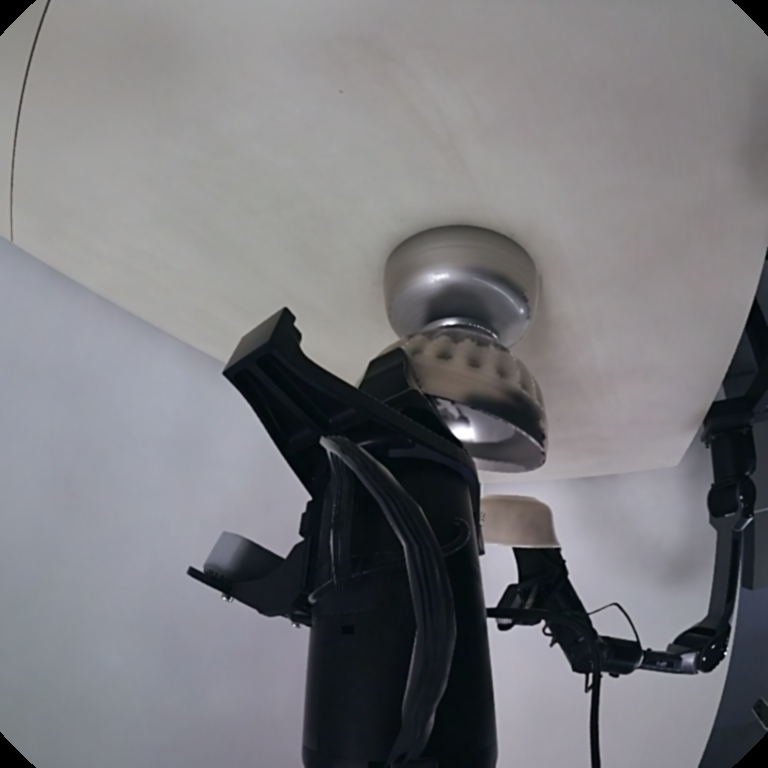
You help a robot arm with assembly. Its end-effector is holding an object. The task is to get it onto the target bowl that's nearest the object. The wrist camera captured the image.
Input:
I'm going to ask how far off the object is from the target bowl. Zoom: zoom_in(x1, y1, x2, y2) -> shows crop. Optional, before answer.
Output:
zoom_in(330, 250, 570, 490)
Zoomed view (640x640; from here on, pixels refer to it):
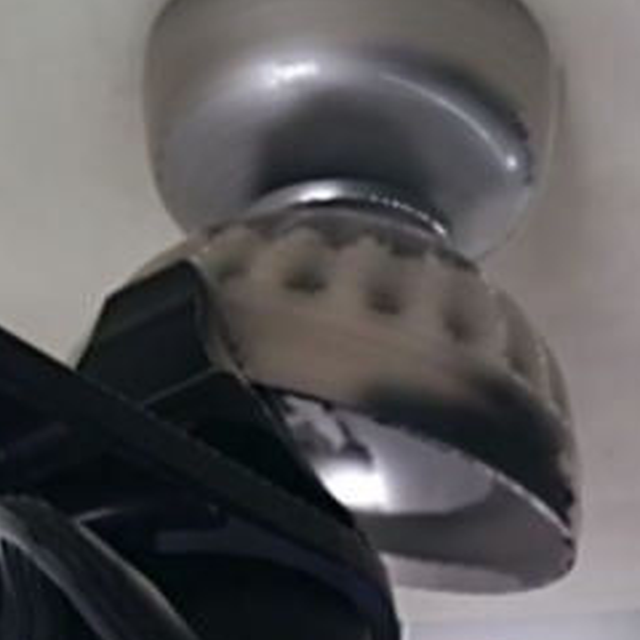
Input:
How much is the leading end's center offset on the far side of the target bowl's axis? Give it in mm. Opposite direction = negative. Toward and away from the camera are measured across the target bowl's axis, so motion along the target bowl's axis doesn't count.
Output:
-17.3
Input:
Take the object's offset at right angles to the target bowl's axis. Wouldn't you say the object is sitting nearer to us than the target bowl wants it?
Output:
Yes
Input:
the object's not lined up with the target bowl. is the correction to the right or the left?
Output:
to the left
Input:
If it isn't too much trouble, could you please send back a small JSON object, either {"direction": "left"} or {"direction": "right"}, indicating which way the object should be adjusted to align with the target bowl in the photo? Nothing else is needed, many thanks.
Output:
{"direction": "left"}
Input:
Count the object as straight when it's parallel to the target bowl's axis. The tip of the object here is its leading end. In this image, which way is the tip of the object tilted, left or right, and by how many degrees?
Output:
Right, 13 degrees
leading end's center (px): (371, 280)
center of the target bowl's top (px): (345, 258)
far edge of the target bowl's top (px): (345, 309)
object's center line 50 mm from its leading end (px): (321, 444)
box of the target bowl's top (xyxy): [236, 197, 452, 309]
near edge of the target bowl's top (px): (344, 196)
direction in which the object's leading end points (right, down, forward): [0.35, -0.87, 0.36]
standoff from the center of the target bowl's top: 16.9 mm
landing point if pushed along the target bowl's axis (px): (372, 228)
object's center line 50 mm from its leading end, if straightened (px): (366, 452)
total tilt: 13°
